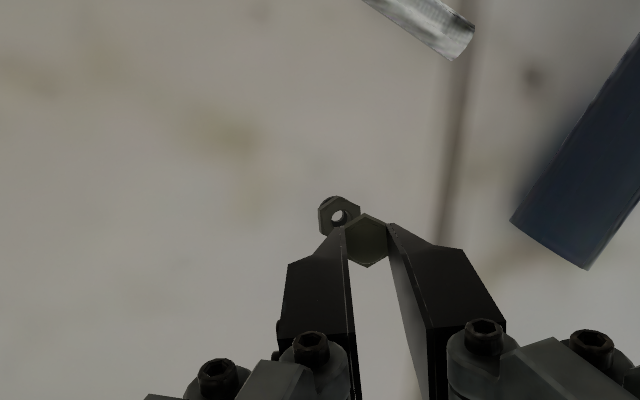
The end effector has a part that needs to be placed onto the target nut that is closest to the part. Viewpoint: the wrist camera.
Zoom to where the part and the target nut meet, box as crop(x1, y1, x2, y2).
crop(300, 150, 420, 270)
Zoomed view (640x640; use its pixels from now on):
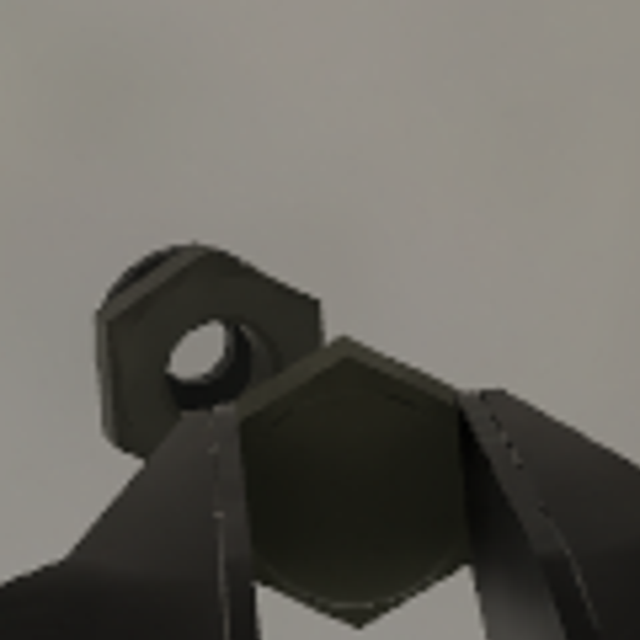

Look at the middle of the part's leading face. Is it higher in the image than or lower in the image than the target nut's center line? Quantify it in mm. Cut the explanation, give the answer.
0.2 mm lower

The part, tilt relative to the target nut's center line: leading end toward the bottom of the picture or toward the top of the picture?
Up

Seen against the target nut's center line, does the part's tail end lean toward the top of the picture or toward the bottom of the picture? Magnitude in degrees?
11° down

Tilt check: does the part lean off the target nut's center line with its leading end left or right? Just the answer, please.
Right
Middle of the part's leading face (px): (347,465)
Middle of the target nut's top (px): (222,375)
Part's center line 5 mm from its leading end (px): (355,502)
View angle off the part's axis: 22°
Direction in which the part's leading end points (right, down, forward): [0.00, -0.30, 0.96]

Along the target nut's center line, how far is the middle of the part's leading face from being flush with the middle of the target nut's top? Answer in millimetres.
Hard to tell when looking along the axis: roughly 15 to 33 mm. A side view would help.
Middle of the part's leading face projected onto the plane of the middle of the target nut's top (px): (222,379)
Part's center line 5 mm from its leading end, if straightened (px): (372,483)
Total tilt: 15°
